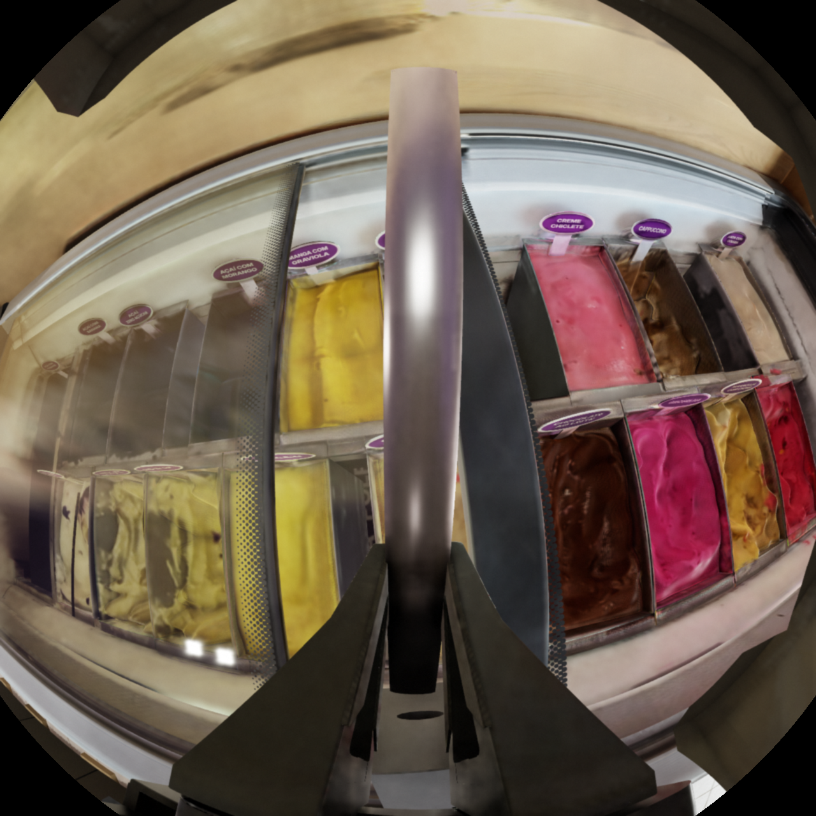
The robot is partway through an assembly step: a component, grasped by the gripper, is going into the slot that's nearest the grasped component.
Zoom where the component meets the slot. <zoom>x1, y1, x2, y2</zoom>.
<zoom>300, 550, 530, 780</zoom>
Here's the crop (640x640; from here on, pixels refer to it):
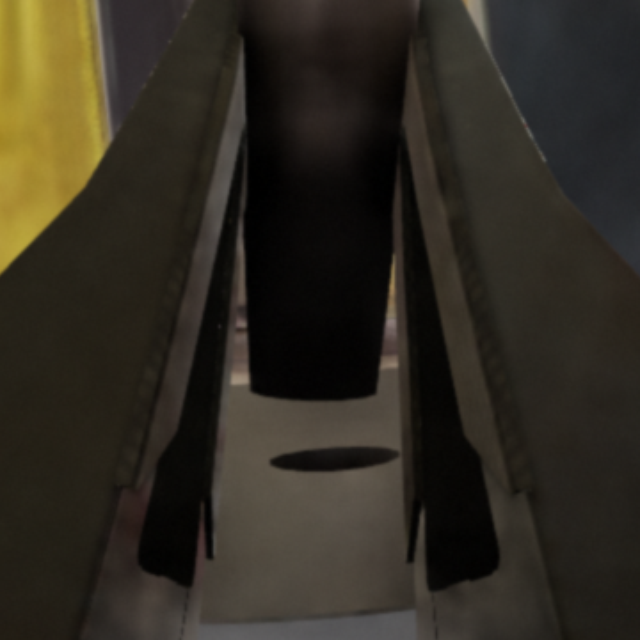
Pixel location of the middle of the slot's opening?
(334, 459)
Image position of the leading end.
(313, 392)
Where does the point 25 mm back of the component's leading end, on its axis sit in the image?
(317, 288)
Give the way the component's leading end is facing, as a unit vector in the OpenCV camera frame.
[-0.01, 0.98, 0.21]
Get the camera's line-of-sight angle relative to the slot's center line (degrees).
44
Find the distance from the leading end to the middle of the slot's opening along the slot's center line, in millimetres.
20.1
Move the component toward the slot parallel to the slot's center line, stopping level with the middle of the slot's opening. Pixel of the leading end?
(333, 484)
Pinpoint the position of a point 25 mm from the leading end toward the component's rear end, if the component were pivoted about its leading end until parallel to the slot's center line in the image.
(284, 250)
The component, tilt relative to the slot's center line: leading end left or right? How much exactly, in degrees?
7° left
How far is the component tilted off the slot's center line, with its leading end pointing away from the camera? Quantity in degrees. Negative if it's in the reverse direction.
18
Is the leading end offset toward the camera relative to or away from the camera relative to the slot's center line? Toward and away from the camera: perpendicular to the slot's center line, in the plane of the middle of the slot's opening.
Toward
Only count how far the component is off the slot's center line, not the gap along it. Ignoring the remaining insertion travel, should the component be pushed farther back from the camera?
Yes.
